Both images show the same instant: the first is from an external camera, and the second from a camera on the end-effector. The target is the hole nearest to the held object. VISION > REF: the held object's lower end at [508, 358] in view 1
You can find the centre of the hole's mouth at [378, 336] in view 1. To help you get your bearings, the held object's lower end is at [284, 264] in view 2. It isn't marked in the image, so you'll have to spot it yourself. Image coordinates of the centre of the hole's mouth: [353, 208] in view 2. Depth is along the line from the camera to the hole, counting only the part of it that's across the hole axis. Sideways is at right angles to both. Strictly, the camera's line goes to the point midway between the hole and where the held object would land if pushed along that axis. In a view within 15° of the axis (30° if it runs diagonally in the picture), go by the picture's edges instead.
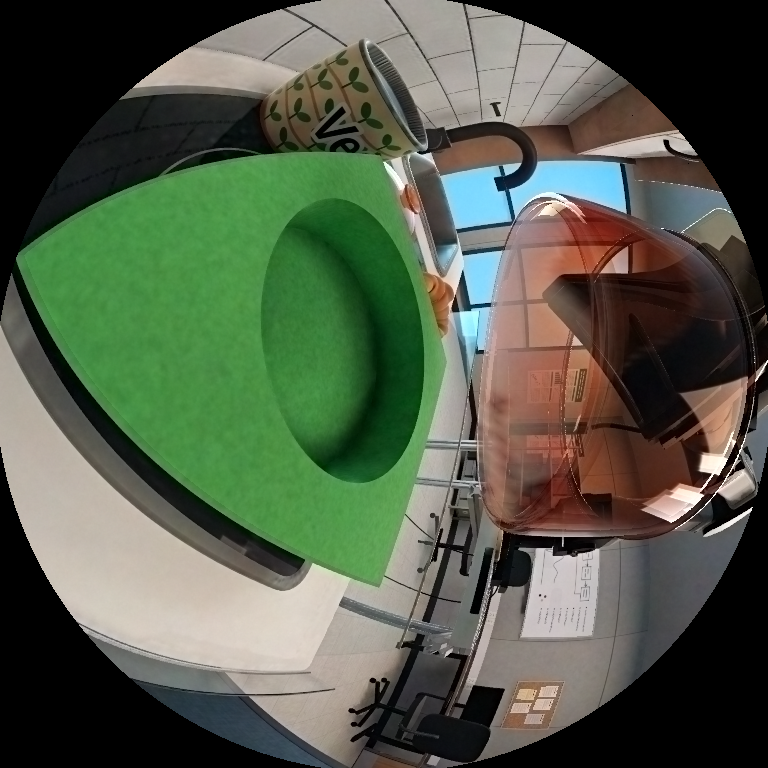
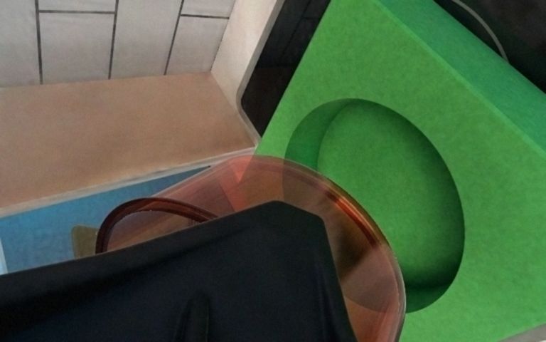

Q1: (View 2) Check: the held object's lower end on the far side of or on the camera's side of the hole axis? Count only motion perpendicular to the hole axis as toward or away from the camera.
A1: Far side
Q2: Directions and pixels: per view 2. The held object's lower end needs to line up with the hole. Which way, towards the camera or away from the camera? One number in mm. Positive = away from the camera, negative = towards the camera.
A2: -5.0
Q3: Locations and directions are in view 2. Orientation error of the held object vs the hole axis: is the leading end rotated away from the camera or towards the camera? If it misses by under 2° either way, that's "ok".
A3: Away
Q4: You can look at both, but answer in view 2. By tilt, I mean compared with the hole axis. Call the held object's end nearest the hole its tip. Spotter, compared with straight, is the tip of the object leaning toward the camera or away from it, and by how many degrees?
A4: Away from the camera, 10.7°
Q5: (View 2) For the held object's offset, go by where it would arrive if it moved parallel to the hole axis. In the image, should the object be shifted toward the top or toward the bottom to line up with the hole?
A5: Toward the top
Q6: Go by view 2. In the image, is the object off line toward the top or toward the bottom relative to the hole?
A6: Toward the bottom
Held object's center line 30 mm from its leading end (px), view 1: [605, 375]
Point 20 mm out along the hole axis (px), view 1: [445, 328]
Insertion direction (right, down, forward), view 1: [-0.89, 0.03, 0.46]
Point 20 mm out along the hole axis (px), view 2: [316, 224]
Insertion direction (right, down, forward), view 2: [0.77, -0.22, 0.60]
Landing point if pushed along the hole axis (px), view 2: [354, 230]
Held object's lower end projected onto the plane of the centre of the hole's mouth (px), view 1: [377, 366]
